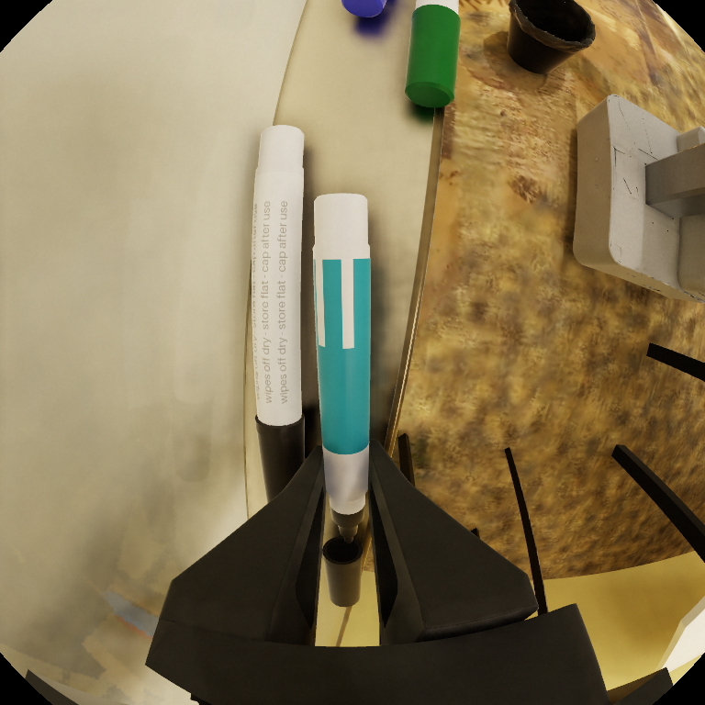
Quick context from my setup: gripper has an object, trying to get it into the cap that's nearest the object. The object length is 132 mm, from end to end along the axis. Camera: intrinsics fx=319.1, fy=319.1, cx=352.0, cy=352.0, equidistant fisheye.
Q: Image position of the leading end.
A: (348, 542)

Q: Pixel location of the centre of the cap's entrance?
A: (342, 549)

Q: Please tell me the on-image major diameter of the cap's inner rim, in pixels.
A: 33 px

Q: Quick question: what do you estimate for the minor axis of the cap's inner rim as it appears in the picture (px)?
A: 23 px

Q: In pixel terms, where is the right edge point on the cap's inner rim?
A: (359, 549)

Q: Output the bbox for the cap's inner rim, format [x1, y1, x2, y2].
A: [326, 538, 358, 561]

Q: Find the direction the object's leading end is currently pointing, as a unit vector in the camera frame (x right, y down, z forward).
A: [0.01, 0.94, 0.33]

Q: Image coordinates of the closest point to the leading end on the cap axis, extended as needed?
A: (342, 545)

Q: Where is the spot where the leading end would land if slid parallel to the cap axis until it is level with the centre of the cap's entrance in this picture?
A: (348, 546)

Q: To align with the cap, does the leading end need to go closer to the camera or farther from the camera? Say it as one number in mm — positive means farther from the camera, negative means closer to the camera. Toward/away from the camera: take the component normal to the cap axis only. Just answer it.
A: -2.1

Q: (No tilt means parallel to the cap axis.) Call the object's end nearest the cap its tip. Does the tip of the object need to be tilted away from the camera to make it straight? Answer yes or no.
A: no

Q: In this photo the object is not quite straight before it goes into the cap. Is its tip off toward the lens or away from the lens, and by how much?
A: Away from the lens, 6°

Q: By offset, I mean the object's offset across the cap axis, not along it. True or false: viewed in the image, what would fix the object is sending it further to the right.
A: False

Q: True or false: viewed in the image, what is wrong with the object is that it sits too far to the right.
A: True
